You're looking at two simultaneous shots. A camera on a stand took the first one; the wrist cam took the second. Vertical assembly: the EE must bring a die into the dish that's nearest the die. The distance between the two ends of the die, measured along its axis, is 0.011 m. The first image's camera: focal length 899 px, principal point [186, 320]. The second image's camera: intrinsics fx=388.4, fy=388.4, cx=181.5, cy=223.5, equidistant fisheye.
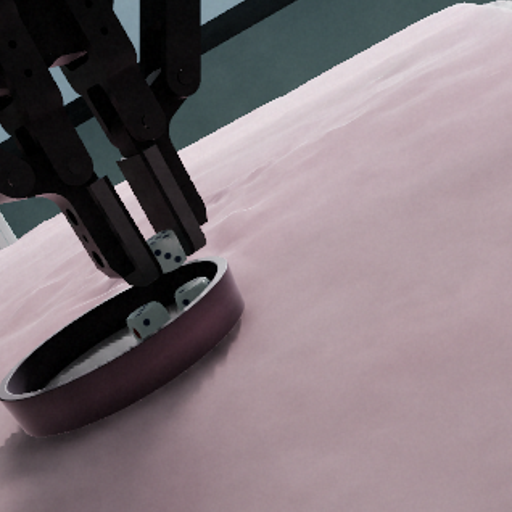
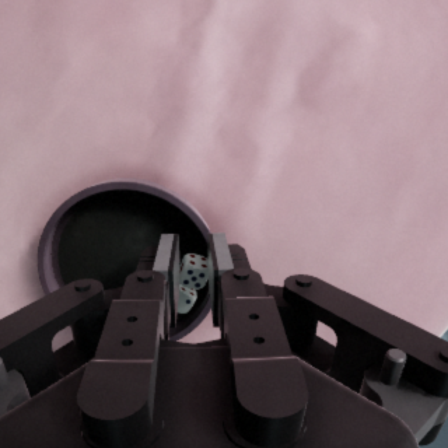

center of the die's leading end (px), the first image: [172, 265]
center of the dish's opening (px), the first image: [110, 324]
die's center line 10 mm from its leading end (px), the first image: [159, 239]
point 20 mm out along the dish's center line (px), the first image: [78, 270]
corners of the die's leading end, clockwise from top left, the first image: [155, 268], [183, 253], [189, 262], [160, 277]
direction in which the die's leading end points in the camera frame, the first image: [0.43, 0.82, 0.38]
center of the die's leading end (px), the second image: [193, 264]
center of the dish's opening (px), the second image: [125, 274]
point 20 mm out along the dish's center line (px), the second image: [118, 296]
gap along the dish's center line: 3.6 mm
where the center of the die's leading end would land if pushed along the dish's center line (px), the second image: [193, 260]
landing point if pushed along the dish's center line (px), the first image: [177, 274]

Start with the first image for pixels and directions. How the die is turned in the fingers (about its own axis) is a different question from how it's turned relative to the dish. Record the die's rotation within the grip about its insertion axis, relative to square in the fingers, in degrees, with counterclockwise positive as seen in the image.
-20°

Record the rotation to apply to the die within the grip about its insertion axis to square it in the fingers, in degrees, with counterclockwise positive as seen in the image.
+20°

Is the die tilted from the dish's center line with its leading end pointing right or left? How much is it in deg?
left, 2 degrees

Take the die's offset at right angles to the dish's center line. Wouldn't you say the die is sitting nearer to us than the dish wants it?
No

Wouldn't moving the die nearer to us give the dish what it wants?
Yes

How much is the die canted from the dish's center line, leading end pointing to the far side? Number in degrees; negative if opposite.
8

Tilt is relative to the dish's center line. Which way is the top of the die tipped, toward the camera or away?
toward
